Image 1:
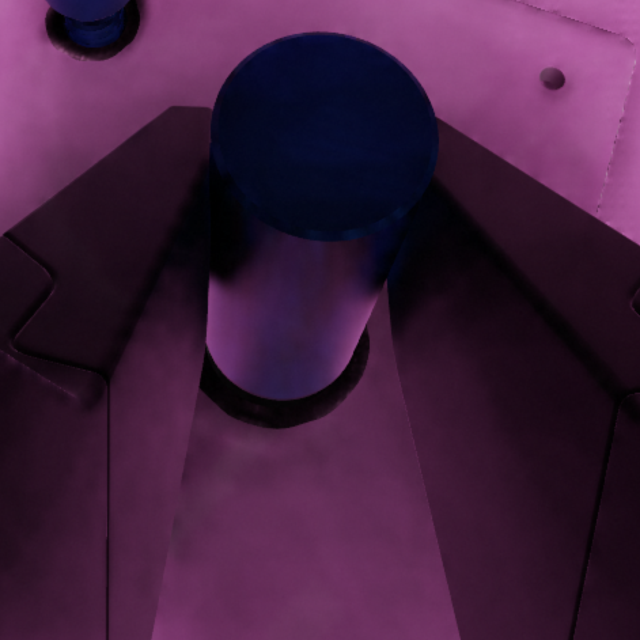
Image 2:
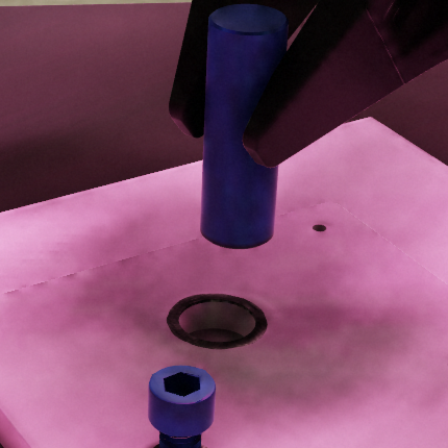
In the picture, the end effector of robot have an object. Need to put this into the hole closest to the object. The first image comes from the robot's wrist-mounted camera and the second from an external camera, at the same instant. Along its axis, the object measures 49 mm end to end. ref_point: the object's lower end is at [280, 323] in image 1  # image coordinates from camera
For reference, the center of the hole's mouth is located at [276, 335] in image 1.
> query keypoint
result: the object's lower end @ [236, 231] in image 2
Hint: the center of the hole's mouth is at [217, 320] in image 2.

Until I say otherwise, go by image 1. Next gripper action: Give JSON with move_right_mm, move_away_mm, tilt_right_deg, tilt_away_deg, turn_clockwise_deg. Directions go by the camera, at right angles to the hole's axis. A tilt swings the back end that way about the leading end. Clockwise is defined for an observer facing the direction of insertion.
{"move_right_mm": -0.2, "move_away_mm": 4.6, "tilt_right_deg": 0, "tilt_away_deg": 0, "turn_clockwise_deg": 0}
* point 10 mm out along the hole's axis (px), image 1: [281, 311]
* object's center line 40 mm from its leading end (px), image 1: [313, 179]
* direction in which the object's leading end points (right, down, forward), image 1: [-0.03, 0.47, 0.88]
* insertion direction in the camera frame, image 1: [-0.02, 0.48, 0.88]
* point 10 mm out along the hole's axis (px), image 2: [218, 282]
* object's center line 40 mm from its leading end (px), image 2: [246, 61]
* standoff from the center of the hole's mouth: 21.1 mm
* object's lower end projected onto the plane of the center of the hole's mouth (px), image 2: [232, 312]
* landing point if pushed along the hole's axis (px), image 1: [269, 373]
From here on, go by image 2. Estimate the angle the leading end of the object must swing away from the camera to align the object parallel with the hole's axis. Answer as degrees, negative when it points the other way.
1
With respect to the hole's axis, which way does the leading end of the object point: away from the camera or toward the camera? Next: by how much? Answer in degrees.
toward, 1 degree
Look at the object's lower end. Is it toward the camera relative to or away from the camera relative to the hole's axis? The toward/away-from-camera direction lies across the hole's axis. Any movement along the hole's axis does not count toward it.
away
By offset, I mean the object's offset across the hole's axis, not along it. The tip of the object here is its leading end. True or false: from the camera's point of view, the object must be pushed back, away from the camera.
False
